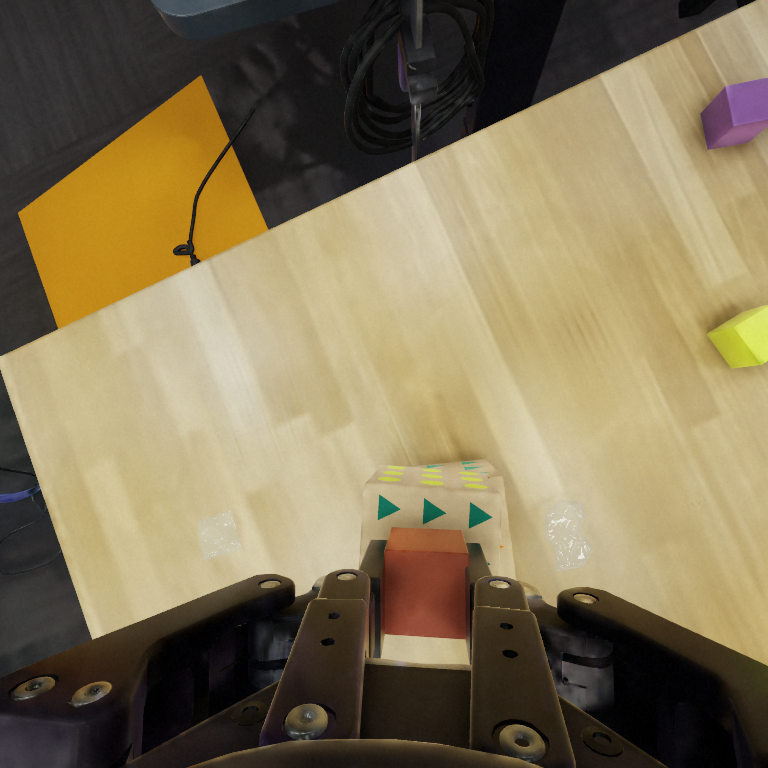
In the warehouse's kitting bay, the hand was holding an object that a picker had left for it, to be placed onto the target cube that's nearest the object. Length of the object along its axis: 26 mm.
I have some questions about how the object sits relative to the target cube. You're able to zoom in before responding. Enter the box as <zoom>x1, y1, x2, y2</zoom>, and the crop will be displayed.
<zoom>270, 410, 570, 710</zoom>
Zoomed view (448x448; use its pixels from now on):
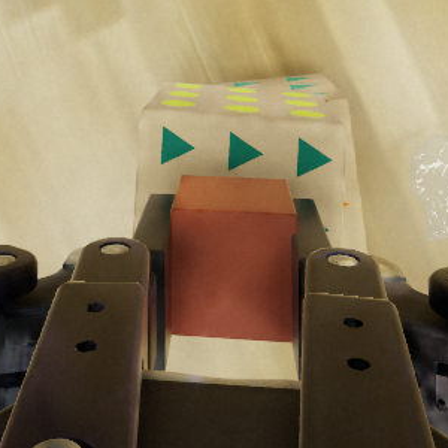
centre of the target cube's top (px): (236, 221)
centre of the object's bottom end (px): (232, 229)
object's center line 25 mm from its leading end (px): (232, 274)
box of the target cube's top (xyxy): [127, 108, 347, 339]
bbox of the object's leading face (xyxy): [179, 174, 286, 286]
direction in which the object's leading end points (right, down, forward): [0.10, 0.05, 0.99]
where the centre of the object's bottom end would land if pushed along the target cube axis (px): (233, 211)
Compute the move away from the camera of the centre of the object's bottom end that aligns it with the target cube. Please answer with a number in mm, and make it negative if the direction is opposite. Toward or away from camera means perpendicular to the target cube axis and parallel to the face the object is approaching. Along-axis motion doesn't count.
+2.4
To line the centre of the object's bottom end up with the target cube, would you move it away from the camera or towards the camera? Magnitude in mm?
away, 2.4 mm
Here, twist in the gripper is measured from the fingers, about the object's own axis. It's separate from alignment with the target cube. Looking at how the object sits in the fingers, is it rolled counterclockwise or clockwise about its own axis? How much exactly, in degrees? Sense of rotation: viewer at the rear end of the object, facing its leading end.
0 deg
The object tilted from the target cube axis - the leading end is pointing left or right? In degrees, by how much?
left, 1 deg
